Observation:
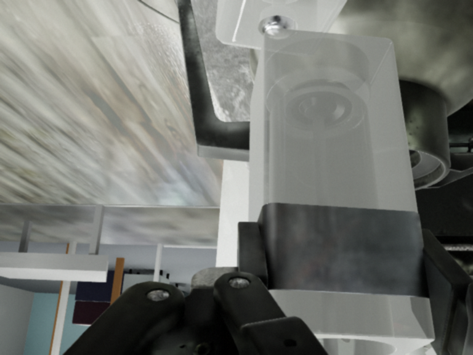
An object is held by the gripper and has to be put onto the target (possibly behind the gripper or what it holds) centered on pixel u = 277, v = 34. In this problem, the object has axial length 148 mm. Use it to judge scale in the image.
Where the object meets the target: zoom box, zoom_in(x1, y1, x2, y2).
zoom_in(230, 0, 460, 230)
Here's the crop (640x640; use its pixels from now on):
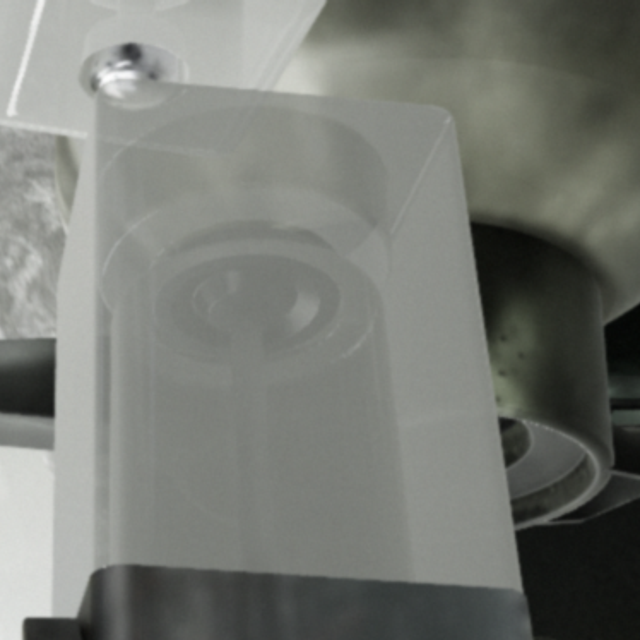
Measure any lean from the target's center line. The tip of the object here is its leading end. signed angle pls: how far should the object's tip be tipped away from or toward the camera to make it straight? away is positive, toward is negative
-9°
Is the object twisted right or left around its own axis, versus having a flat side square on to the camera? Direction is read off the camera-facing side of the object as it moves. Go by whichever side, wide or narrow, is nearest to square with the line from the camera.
right
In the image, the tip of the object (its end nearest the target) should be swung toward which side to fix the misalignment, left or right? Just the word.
right
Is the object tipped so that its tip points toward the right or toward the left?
Its tip points toward the left.
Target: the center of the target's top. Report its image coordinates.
(132, 94)
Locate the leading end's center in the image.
(239, 205)
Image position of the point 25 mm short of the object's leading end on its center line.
(247, 354)
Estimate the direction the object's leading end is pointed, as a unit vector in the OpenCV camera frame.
[0.03, -0.88, 0.47]
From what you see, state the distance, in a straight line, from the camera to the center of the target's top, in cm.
22.3 cm
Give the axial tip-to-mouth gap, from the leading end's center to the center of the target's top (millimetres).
18.2
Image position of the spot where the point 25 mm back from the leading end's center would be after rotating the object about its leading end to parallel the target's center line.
(236, 368)
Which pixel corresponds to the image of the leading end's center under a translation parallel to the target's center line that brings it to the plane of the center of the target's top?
(240, 95)
